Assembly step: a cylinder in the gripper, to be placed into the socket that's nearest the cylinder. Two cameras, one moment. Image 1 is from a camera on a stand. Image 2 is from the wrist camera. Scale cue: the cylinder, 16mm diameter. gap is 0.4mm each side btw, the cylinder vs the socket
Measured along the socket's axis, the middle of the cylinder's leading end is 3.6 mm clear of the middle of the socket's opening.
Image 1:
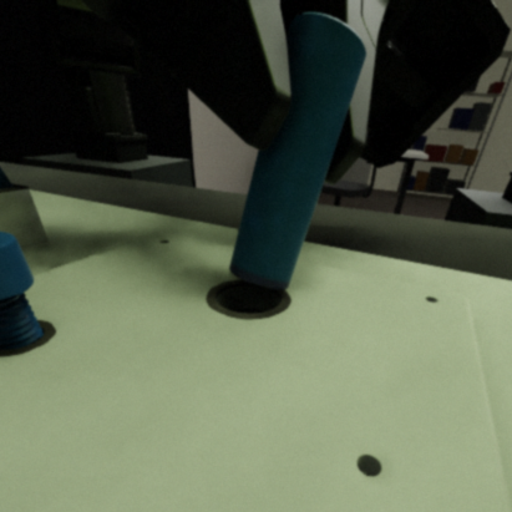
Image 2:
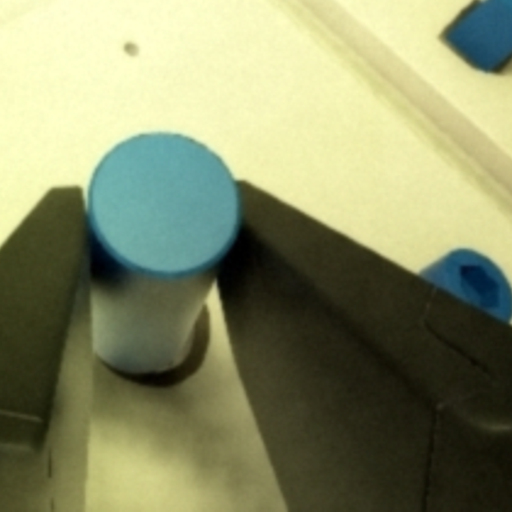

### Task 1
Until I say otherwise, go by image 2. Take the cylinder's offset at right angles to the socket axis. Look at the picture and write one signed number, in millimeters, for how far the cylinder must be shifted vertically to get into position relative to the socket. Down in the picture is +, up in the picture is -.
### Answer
-2 mm
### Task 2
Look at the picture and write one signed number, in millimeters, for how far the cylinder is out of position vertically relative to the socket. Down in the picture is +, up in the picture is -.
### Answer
+2 mm
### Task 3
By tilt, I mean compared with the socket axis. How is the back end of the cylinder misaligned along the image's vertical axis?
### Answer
Tilted down
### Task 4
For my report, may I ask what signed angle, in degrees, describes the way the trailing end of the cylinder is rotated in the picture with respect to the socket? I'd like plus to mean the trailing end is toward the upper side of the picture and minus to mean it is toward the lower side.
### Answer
-6°
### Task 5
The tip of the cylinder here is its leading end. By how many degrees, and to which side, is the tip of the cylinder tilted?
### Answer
18° to the right
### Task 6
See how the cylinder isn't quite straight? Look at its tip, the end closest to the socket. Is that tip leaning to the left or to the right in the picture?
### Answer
Right
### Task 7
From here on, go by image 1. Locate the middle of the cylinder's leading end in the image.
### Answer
[258, 279]
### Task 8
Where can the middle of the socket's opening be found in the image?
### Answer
[248, 296]
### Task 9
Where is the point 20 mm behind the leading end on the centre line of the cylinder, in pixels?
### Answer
[282, 197]
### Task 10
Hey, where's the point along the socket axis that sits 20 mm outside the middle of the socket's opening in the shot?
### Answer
[249, 214]
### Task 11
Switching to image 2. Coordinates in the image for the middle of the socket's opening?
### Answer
[146, 315]
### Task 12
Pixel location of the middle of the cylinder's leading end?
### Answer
[135, 318]
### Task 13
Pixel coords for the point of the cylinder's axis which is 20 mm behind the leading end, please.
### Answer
[144, 280]
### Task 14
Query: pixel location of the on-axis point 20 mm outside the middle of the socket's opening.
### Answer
[200, 266]
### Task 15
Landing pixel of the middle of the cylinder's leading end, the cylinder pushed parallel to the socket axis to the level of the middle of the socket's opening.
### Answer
[127, 326]
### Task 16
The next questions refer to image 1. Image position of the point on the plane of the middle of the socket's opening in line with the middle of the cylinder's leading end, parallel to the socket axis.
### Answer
[258, 291]
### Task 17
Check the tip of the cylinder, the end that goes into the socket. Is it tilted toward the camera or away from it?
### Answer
Toward the camera
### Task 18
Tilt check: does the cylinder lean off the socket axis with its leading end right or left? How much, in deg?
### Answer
Left, 15 degrees
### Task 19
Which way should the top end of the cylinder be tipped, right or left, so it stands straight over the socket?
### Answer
It should be tipped left.
